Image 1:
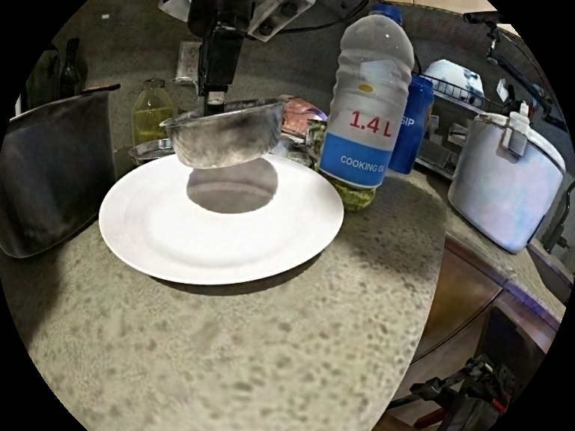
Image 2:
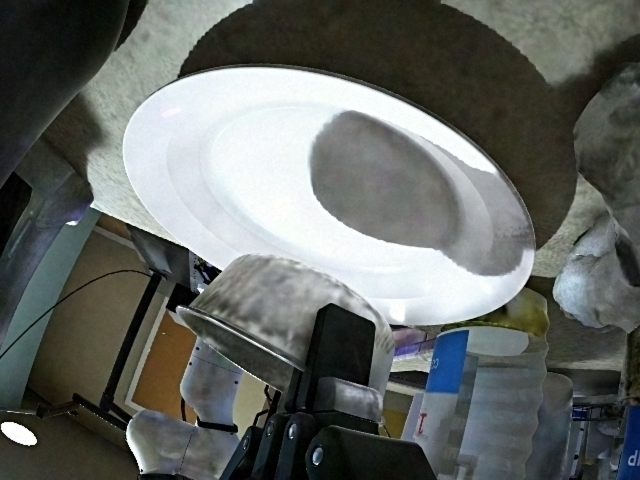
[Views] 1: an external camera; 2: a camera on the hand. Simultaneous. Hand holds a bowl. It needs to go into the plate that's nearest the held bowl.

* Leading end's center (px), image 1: (229, 150)
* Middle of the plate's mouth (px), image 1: (219, 181)
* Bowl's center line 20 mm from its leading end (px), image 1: (225, 130)
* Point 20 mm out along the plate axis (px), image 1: (219, 161)
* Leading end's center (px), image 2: (313, 306)
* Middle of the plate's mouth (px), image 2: (309, 252)
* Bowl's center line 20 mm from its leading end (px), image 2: (294, 339)
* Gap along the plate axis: 28.6 mm
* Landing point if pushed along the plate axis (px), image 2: (328, 258)
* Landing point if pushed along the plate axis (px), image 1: (228, 178)

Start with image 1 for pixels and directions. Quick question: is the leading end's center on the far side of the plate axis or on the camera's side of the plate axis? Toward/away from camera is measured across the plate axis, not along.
Far side

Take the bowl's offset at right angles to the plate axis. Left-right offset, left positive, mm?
-8.4 mm

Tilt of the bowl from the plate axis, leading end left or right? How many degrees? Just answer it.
12.6° right
